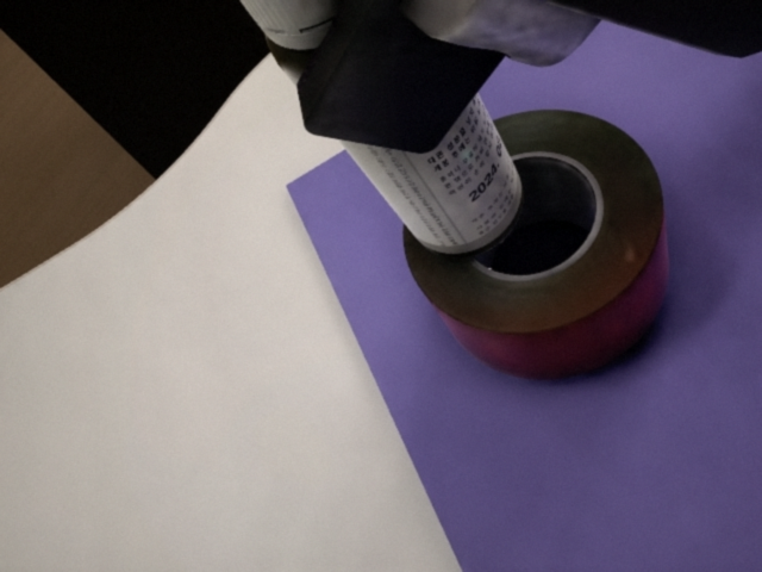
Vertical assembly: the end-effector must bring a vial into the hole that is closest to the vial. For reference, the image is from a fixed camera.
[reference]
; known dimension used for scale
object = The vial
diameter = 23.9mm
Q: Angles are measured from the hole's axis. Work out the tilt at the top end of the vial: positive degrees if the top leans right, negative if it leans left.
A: -3°
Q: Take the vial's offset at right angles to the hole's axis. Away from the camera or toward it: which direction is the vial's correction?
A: Toward the camera.
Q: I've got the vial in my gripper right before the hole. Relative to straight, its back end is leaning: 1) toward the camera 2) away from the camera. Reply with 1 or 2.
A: 1
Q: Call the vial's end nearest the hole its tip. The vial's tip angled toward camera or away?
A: away
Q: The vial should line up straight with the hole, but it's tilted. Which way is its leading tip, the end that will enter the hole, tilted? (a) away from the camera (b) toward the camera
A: a
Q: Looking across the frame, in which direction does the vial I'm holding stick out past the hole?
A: To the left.
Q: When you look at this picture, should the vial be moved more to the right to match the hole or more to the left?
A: right
